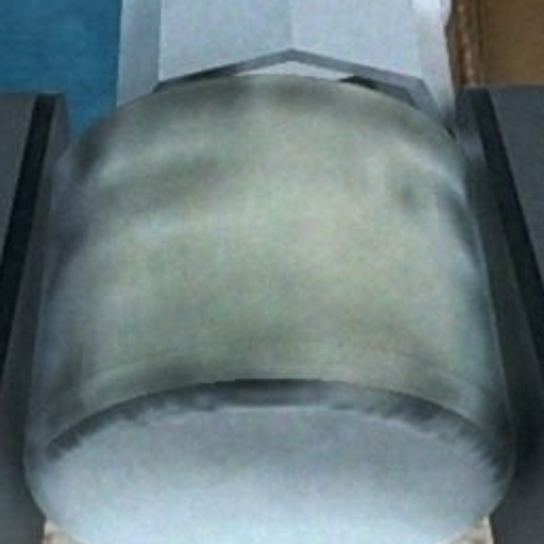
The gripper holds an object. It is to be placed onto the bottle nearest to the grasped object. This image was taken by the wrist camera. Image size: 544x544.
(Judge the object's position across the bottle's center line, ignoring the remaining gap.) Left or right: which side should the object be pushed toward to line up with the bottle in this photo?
right

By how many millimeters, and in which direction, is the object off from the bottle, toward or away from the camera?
1.5 mm away from the camera

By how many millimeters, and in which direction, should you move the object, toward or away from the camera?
1.5 mm toward the camera

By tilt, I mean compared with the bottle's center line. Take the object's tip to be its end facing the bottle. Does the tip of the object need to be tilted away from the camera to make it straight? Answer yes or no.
no

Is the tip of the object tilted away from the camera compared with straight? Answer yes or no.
yes
